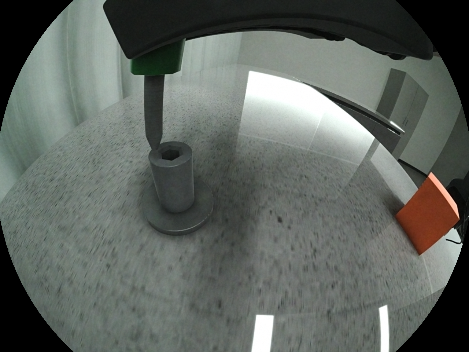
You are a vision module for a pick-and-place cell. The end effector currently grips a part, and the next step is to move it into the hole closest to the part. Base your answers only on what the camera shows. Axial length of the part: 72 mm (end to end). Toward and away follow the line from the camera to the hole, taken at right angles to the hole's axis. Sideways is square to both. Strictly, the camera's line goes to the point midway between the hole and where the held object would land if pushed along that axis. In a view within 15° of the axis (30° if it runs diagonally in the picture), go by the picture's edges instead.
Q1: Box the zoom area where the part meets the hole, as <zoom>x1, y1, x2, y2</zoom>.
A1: <zoom>70, 90, 200, 220</zoom>
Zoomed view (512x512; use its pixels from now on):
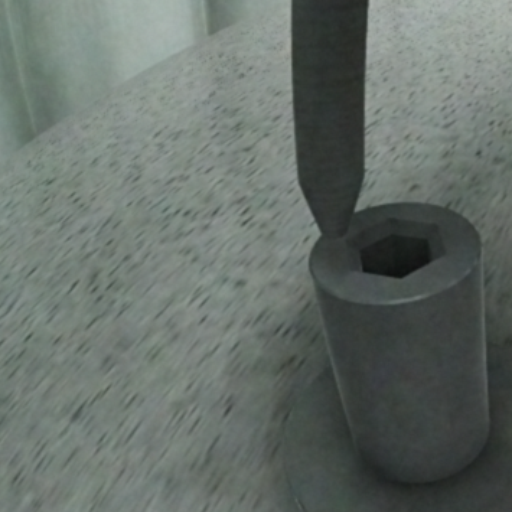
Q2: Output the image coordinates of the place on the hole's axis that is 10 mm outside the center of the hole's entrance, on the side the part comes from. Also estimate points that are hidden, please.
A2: (387, 173)
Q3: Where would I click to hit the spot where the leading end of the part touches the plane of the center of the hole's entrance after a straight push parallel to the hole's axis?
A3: (344, 288)
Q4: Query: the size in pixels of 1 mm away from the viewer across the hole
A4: 4.5
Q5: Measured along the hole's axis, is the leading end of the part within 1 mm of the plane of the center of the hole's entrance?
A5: no
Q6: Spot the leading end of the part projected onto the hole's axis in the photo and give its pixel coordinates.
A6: (389, 192)
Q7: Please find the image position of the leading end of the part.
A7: (334, 232)
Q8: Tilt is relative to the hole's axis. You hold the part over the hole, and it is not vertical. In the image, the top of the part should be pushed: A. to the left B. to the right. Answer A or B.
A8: A
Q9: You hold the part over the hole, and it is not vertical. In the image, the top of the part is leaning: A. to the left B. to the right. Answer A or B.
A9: B
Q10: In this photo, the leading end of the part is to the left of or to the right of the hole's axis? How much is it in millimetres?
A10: left, 6.7 mm
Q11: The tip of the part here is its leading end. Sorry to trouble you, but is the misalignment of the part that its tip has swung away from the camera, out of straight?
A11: Yes
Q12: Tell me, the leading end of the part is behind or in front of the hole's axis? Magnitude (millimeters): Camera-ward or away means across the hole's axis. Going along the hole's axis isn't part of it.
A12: in front, 6.8 mm
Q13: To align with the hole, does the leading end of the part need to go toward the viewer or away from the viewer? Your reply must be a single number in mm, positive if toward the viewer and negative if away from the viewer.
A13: -6.8
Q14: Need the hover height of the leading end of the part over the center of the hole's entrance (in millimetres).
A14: 7.5 mm
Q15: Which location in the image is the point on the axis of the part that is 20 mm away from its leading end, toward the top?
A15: (328, 54)
